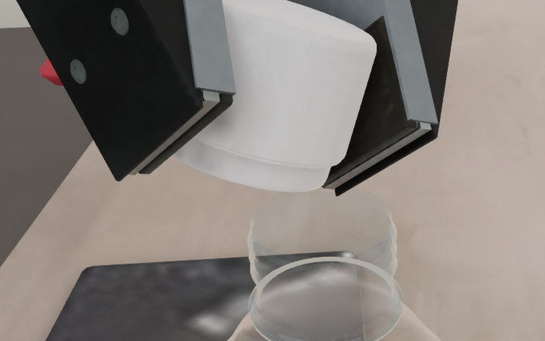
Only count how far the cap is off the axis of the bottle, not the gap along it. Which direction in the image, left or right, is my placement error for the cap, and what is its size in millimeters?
Left, 12.8 mm
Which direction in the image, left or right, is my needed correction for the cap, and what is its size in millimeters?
Right, 12.8 mm
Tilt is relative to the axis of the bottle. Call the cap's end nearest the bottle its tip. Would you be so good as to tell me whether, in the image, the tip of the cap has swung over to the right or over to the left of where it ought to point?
It has swung 20° over to the left.
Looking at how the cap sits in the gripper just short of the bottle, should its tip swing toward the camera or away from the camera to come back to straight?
Its tip should swing 10° away from the camera.
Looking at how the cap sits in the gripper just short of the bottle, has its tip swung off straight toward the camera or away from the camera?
Its tip has swung 10° toward the camera.
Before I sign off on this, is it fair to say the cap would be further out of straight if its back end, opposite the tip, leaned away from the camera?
Yes
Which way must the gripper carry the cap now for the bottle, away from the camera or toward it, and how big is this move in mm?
Away from the camera, 5.5 mm.
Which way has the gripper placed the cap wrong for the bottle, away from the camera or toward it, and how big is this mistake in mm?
Toward the camera, 5.5 mm.
